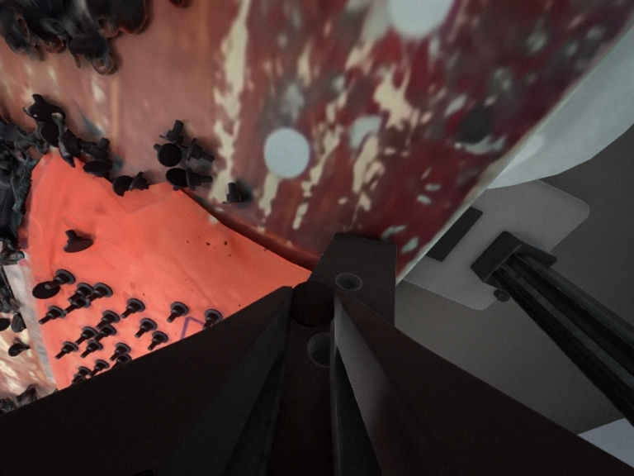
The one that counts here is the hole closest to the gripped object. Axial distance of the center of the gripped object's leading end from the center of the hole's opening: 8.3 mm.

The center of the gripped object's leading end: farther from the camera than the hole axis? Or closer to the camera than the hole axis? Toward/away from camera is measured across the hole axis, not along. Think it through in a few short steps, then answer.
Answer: Leading end at (310, 325), hole at (326, 348)
Gap along the axis ≈ 8.3 mm
Pushed straight in, it lands at (309, 343)
Its miss has a component of 3.3 px farther from the camera
Scale that way ≈ 2.75 px/mm
Offset = 3.3 / 2.75 = 1.2 mm
=> Farther
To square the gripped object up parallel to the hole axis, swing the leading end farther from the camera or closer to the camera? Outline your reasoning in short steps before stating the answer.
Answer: If it were straight, the gripped object would be seen about 41° from end-on
It's seen about 29° from end-on
Its back end leans 41 - 29 = 12° closer to the camera, so its leading end points farther from the camera
=> Closer
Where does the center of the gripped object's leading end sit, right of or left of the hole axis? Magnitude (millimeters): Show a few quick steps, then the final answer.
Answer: Leading end at (310, 325), hole at (326, 348)
Gap along the axis ≈ 8.3 mm
Pushed straight in, it lands at (309, 343)
Its miss has a component of 17.7 px left
Scale that way ≈ 3.08 px/mm
Offset = 17.7 / 3.08 = 5.7 mm
=> Left, 5.7 mm
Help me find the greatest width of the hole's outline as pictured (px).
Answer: 36 px
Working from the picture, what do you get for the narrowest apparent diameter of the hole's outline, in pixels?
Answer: 31 px
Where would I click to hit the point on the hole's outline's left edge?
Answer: (308, 346)
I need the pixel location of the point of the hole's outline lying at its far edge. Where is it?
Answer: (327, 333)
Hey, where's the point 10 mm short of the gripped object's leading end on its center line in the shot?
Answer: (312, 307)
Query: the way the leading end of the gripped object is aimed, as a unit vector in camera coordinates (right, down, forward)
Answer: [-0.07, 0.77, 0.64]
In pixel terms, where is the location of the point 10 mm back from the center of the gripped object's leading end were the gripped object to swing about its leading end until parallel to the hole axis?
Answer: (312, 301)
